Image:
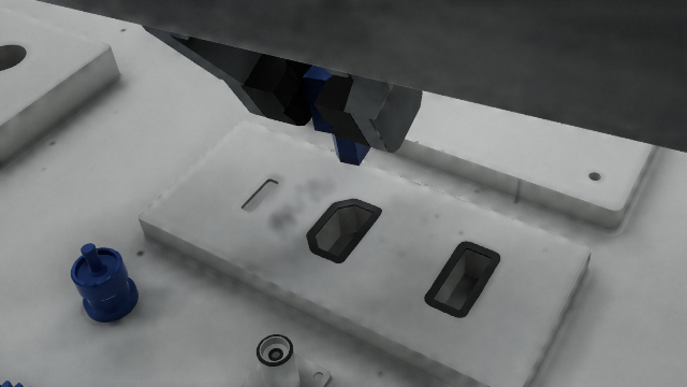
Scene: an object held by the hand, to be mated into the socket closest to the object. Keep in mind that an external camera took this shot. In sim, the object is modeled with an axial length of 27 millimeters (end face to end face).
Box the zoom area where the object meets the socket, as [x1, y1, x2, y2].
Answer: [260, 110, 500, 350]
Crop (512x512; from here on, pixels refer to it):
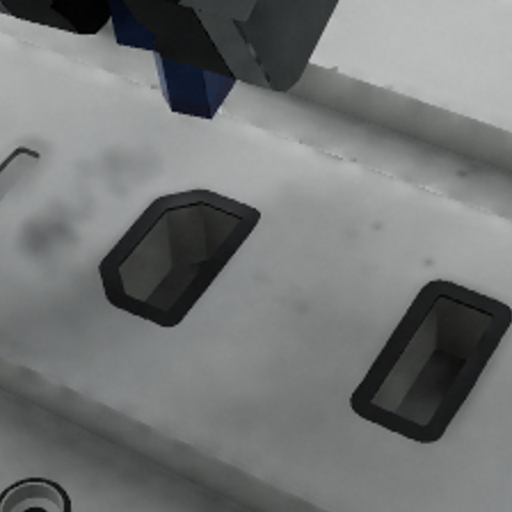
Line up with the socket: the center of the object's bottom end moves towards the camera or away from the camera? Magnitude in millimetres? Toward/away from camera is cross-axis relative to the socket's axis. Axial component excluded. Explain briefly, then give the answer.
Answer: Lower end at x=212, y=68, socket at x=173, y=250
Gap along the axis ≈ 22.3 mm
Pushed straight in, it lands at x=221, y=194
Its miss has a component of 51.8 px away from the camera
Scale that way ≈ 5.51 px/mm
Offset = 51.8 / 5.51 = 9.4 mm
So: towards, 9.4 mm
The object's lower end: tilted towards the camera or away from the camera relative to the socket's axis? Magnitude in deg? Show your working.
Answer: Lower end at x=212, y=68
10 mm back along its center line: x=201, y=4
If it were straight, that would be at x=208, y=4
The difference has a component of 1.7 px away from the camera
At about 5.25 px/mm, that's 1.7 / 5.25 = 0.3 mm
Its top leans asin(0.3 / 10) = 2° that way, so its lower end points towards the camera
So: towards, 2°
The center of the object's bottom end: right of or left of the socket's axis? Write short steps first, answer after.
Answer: Lower end at x=212, y=68, socket at x=173, y=250
Gap along the axis ≈ 22.3 mm
Pushed straight in, it lands at x=221, y=194
Its miss has a component of 52.5 px right
Scale that way ≈ 7.61 px/mm
Offset = 52.5 / 7.61 = 6.9 mm
So: right
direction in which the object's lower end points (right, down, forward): [0.15, 0.72, 0.68]
